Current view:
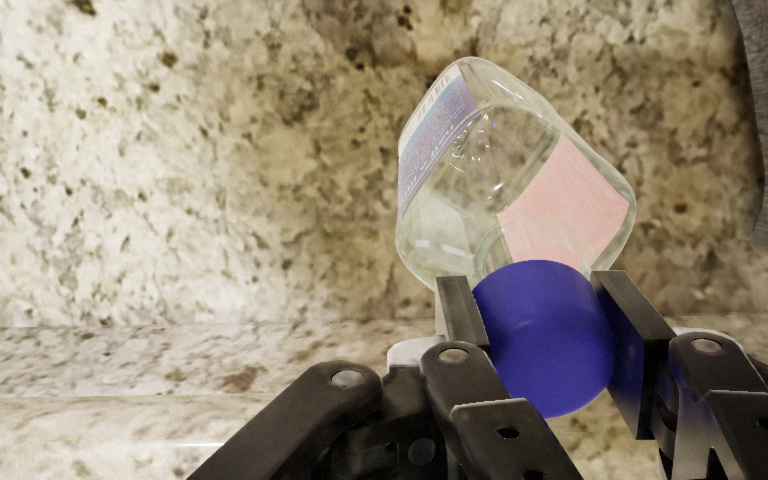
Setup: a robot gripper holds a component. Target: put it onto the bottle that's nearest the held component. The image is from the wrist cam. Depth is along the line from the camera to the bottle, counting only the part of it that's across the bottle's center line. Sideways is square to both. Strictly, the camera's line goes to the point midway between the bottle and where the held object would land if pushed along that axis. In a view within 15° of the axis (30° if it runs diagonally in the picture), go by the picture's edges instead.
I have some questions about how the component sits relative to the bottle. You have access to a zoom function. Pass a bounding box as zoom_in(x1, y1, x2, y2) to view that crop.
zoom_in(400, 170, 650, 420)
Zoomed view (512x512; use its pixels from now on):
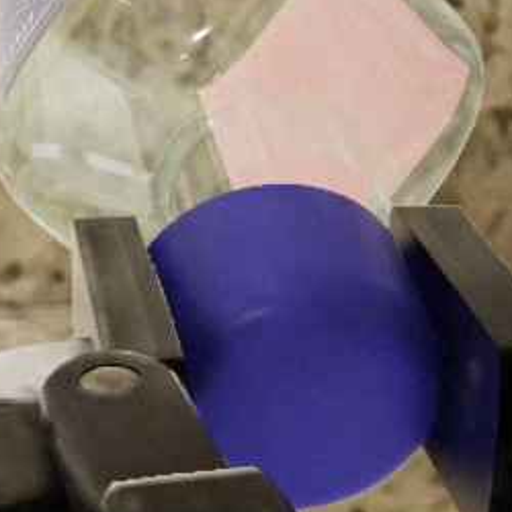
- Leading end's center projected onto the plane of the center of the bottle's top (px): (253, 265)
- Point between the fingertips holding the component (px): (259, 288)
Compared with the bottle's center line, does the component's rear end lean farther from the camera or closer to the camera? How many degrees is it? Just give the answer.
Farther, 10°
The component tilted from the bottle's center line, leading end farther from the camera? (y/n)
No
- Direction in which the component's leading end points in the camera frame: [-0.02, -0.52, 0.85]
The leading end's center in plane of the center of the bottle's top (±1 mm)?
No
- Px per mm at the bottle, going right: 8.7
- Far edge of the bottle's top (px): (325, 344)
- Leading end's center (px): (265, 298)
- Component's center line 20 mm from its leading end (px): (302, 419)
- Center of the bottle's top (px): (292, 254)
